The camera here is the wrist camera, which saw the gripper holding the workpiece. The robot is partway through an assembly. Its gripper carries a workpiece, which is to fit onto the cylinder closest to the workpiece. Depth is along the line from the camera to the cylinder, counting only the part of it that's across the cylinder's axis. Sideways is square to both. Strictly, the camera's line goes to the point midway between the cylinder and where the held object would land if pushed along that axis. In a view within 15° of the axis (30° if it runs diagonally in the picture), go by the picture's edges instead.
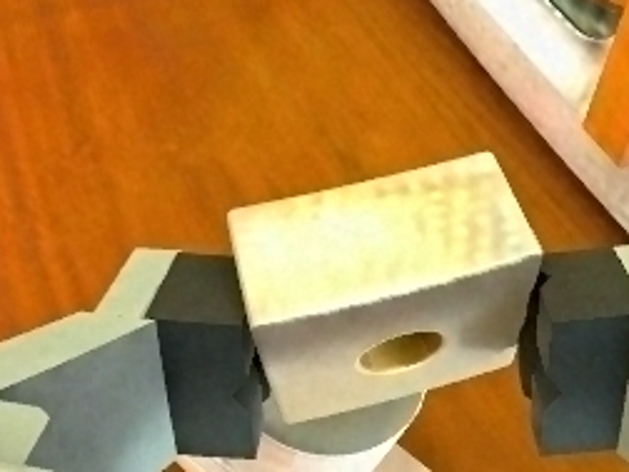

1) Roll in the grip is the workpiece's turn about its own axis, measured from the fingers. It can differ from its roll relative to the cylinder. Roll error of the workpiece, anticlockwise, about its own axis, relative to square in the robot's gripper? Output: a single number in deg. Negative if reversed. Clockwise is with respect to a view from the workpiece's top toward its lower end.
16
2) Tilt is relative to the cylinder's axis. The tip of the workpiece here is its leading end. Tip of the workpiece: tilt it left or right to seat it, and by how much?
Left by 12°
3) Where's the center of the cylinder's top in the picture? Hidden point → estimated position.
[327, 362]
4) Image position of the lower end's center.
[384, 350]
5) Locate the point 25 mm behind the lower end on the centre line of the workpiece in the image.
[382, 254]
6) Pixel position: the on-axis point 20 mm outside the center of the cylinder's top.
[351, 303]
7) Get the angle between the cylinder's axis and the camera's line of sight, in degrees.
24°
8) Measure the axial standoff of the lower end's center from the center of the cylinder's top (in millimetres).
12.5 mm
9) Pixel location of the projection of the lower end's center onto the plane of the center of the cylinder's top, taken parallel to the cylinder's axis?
[366, 382]
